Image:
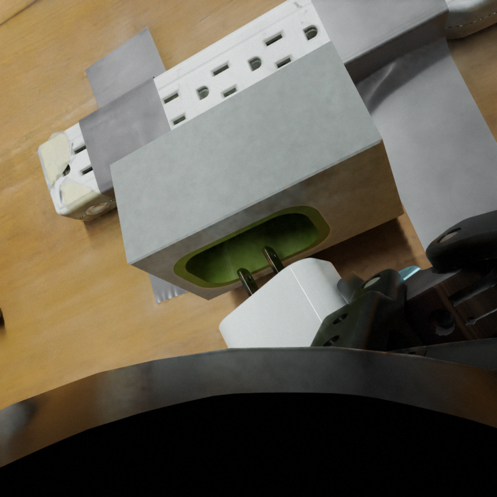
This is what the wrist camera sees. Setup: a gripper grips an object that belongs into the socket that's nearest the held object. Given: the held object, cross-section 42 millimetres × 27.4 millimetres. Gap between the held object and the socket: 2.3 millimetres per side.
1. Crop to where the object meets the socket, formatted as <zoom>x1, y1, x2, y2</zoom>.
<zoom>90, 150, 380, 440</zoom>
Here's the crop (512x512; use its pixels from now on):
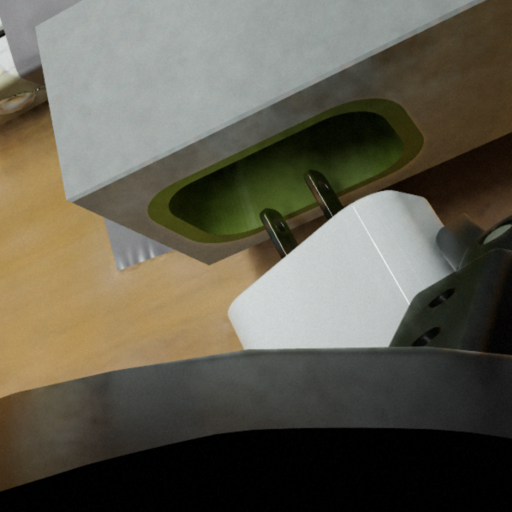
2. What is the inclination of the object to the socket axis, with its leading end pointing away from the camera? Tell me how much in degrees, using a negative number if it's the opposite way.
1.0
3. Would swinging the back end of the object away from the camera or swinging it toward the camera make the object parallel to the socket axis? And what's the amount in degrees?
away, 1.0 deg
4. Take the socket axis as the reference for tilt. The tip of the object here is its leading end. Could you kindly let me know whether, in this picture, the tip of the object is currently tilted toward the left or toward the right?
The tip is tilted toward the left.
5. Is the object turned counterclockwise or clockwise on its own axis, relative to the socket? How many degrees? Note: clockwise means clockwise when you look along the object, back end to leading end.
counterclockwise, 15.5 deg
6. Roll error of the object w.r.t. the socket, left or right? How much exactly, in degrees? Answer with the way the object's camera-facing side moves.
left, 15.5 deg
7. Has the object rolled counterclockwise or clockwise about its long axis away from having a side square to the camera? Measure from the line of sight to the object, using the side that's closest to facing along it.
counterclockwise
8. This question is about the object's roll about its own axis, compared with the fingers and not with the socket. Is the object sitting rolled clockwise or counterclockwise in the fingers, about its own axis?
counterclockwise
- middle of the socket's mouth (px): (288, 178)
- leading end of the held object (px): (289, 191)
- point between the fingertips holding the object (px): (371, 343)
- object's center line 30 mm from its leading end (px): (361, 320)
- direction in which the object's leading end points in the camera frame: [-0.44, -0.78, 0.44]
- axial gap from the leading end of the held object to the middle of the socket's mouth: 2.7 mm
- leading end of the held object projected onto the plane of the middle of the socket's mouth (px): (285, 179)
